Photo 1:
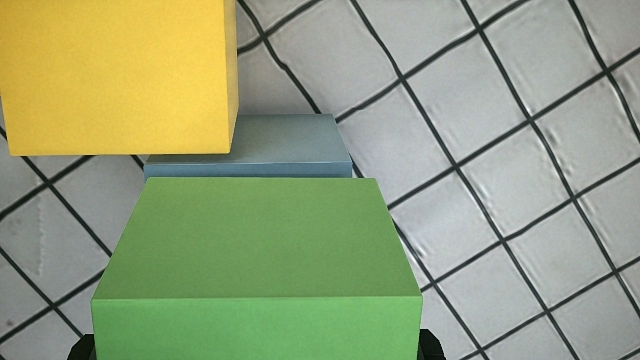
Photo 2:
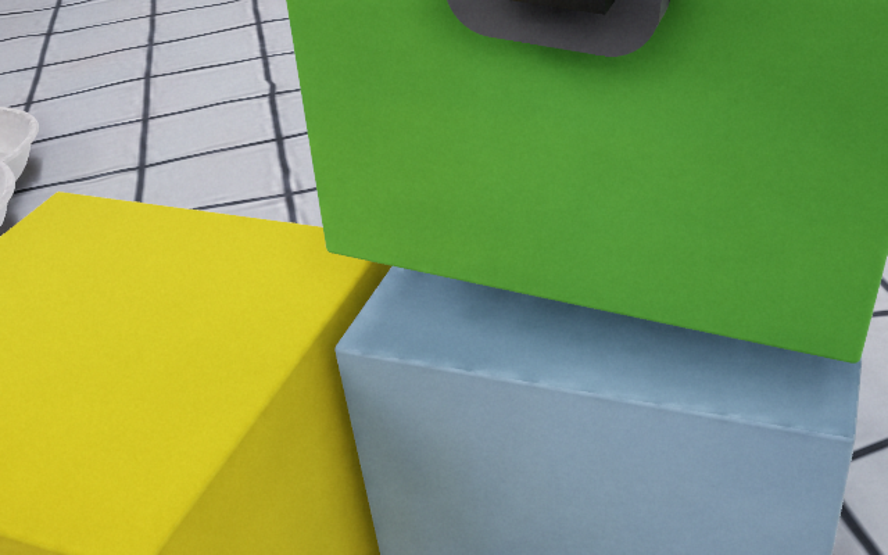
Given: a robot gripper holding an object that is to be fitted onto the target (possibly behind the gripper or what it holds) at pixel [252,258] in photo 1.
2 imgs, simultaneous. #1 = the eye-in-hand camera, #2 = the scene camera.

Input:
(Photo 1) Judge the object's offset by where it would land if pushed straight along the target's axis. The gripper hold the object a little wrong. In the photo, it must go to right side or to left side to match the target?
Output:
Left side
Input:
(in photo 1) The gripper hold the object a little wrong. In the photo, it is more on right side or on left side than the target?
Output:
Right side
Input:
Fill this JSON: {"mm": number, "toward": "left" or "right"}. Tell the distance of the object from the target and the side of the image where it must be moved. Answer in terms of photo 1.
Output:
{"mm": 3.8, "toward": "left"}
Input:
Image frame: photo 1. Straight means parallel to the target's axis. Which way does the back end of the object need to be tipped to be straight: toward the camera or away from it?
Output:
The back end needs to be tipped toward the camera.
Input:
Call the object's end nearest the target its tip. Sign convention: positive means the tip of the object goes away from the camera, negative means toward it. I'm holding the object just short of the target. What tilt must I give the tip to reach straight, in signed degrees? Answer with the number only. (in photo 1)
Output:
3
